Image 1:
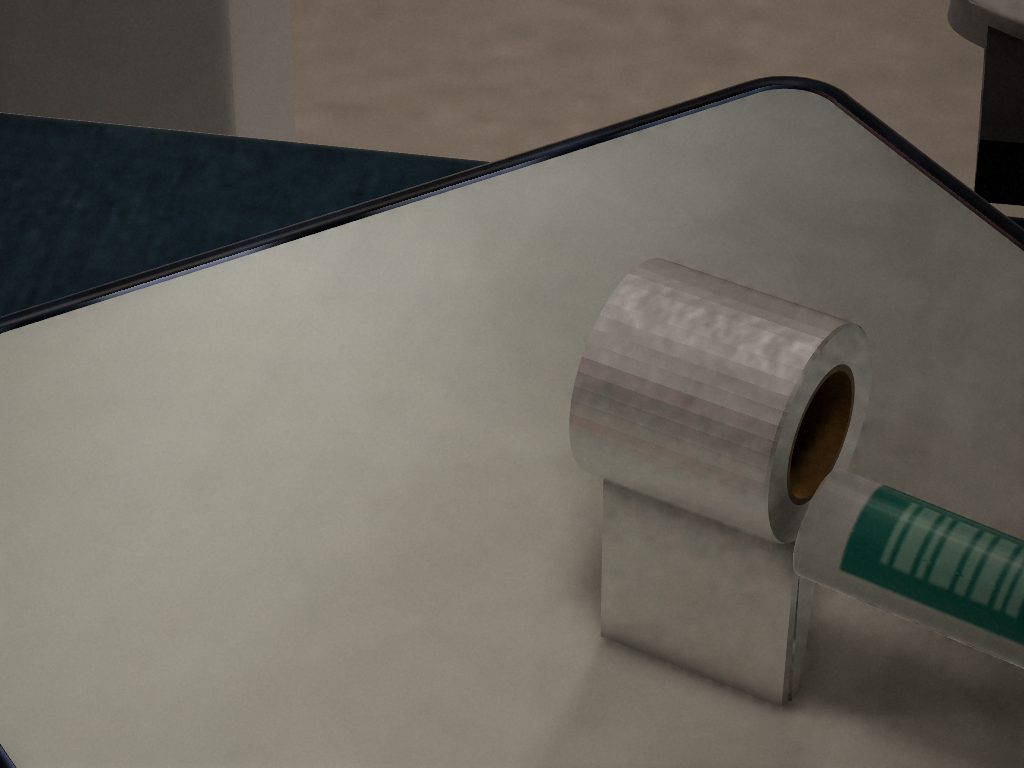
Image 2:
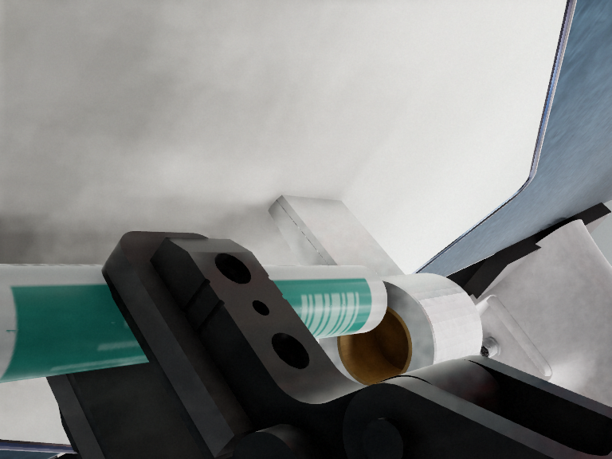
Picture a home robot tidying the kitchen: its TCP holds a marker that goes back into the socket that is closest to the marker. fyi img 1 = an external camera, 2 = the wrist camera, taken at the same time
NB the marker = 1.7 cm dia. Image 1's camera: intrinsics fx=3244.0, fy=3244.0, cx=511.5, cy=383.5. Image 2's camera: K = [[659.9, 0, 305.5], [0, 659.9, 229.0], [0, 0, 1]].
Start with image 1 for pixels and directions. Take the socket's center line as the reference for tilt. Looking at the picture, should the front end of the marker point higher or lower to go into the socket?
lower
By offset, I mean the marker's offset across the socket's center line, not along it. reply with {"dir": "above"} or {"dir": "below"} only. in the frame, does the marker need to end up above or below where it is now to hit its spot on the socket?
{"dir": "above"}
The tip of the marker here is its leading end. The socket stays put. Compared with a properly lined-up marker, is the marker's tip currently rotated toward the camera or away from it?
The tip is rotated 3° toward the camera.
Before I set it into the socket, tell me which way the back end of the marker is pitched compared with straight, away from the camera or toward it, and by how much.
Away from the camera by 3°
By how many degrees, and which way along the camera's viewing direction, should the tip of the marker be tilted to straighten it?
3° away from the camera
